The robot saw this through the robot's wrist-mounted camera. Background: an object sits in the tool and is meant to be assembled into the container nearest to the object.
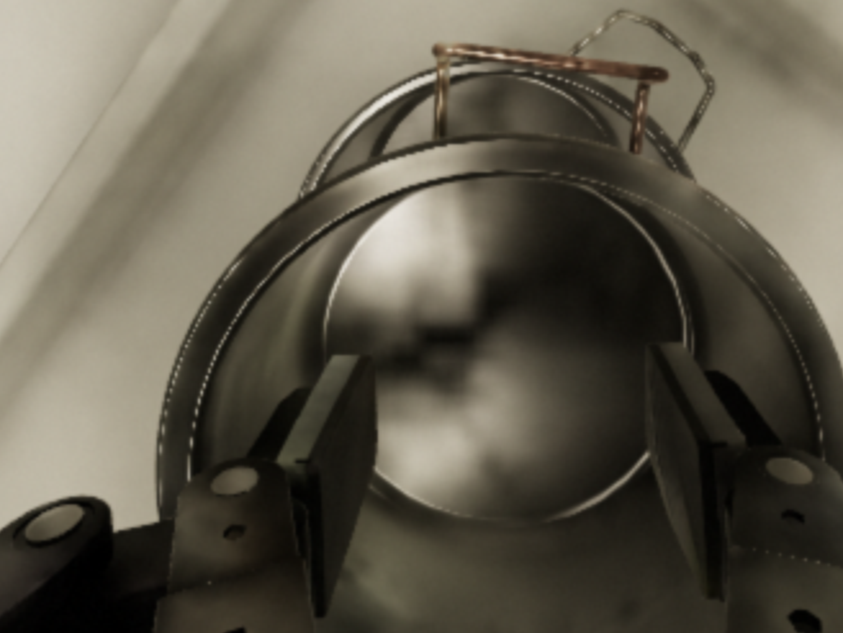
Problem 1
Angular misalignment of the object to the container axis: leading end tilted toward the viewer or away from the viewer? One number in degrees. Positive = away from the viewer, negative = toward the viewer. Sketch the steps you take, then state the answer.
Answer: If it were straight, the object would be seen about 25° from end-on
It's seen about 24° from end-on
Its back end leans 25 - 24 = 1° toward the viewer, so its leading end points away from the viewer
Final answer: 1
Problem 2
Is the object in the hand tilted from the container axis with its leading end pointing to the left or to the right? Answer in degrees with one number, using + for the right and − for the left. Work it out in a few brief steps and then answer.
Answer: Leading end at [504, 348]
30 mm back along its center line: [507, 427]
If it were straight, that would be at [507, 429]
The difference has a component of 0.4 px to the left
At about 6.02 px/mm, that's 0.4 / 6.02 = 0.1 mm
Its back end leans asin(0.1 / 30) = 0° that way
Final answer: 0
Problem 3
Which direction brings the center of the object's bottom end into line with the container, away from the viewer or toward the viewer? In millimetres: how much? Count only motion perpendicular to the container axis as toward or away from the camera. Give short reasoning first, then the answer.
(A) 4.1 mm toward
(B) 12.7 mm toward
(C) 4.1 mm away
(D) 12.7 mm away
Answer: Leading end at [504, 348], container at [501, 274]
Gap along the axis ≈ 9.3 mm
Pushed straight in, it lands at [503, 329]
Its miss has a component of 55.0 px away from the viewer
Scale that way ≈ 4.33 px/mm
Offset = 55.0 / 4.33 = 12.7 mm
Final answer: B
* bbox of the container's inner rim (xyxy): [300, 75, 698, 464]
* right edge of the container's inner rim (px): [701, 265]
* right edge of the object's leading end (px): [700, 339]
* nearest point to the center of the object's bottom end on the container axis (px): [502, 289]
